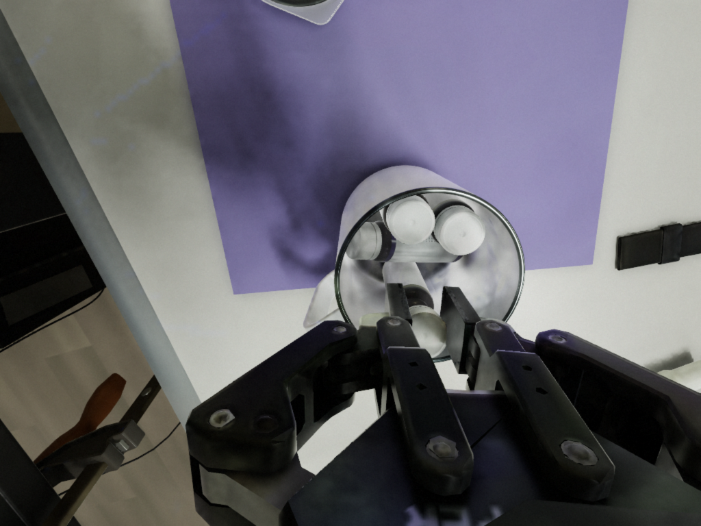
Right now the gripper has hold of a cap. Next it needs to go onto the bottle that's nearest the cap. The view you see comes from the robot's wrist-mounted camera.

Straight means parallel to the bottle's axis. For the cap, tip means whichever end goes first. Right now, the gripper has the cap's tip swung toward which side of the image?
Left

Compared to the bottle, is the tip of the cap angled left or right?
Left.

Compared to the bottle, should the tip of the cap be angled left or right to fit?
Right.

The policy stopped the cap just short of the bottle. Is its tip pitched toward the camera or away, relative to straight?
Its tip is pitched away from the camera.

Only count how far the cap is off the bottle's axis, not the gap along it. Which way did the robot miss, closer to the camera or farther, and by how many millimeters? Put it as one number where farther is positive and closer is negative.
-6 mm

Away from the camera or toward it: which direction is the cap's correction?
Away from the camera.
